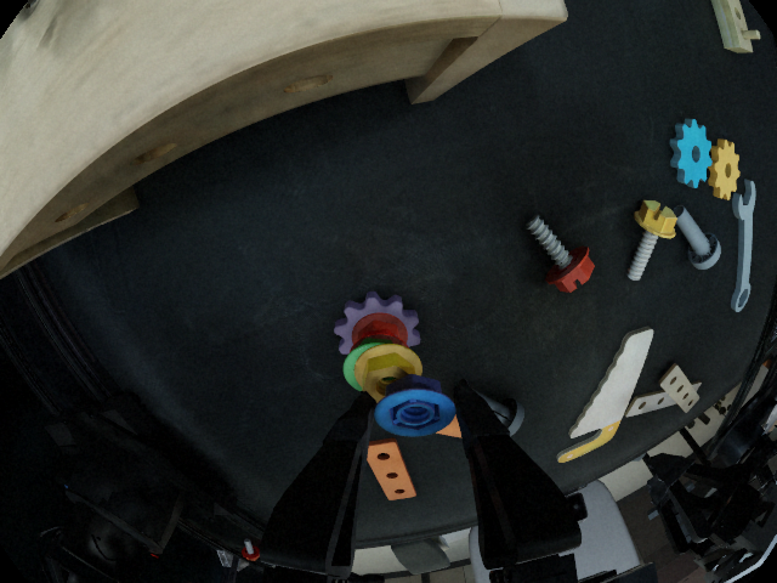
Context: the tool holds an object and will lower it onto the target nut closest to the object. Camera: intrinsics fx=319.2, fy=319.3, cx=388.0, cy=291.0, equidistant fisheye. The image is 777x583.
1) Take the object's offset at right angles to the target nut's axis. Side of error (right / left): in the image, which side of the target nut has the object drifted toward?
Right
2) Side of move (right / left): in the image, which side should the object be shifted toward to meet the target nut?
Left
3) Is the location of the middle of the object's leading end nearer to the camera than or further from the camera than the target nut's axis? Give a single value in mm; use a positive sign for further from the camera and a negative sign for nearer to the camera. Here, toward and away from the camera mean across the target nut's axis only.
-2.9
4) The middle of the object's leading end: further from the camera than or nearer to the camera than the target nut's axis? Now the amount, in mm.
nearer, 2.9 mm
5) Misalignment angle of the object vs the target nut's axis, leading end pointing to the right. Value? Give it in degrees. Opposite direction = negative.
4
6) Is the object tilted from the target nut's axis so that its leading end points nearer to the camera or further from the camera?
nearer
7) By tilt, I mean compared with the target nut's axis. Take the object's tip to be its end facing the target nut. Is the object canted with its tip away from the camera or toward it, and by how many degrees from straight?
Tip toward the camera, 6°
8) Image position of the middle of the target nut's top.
(389, 387)
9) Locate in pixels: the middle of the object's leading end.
(414, 393)
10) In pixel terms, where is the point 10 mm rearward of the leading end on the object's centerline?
(414, 411)
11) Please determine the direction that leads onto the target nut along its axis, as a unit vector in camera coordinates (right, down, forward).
[-0.04, -0.44, 0.90]
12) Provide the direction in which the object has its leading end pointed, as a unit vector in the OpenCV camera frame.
[0.02, -0.54, 0.84]
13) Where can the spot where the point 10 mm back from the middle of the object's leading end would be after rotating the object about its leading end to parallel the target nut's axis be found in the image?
(416, 409)
